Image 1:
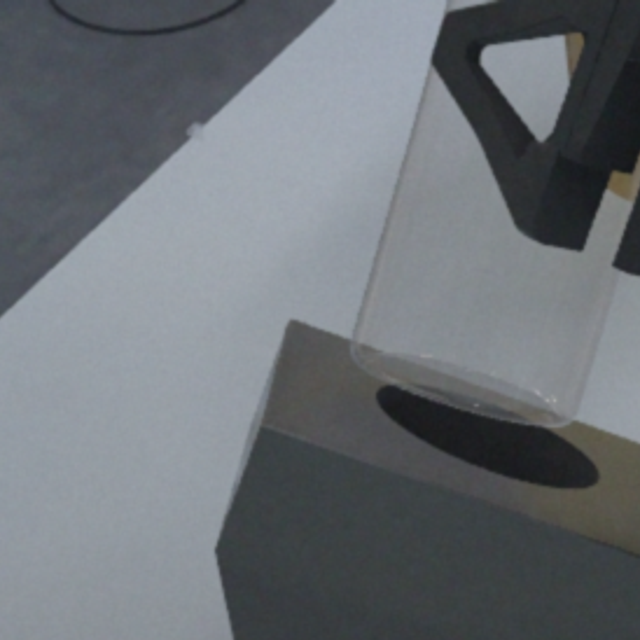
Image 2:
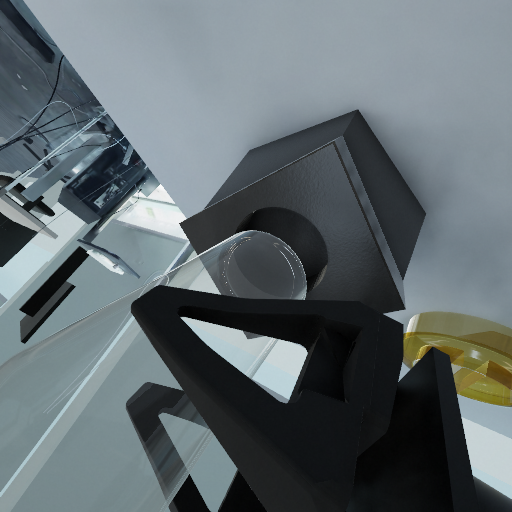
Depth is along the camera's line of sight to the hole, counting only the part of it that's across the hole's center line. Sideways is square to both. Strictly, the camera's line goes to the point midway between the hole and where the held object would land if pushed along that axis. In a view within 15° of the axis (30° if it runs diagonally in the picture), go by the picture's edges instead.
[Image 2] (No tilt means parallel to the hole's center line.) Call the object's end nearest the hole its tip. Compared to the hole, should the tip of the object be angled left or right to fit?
Left.

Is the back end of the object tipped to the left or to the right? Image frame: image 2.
left

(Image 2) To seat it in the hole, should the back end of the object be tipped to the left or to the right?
right

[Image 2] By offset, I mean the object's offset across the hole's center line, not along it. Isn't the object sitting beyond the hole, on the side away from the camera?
Yes

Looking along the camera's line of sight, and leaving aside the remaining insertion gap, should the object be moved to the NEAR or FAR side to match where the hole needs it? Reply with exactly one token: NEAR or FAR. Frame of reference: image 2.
NEAR
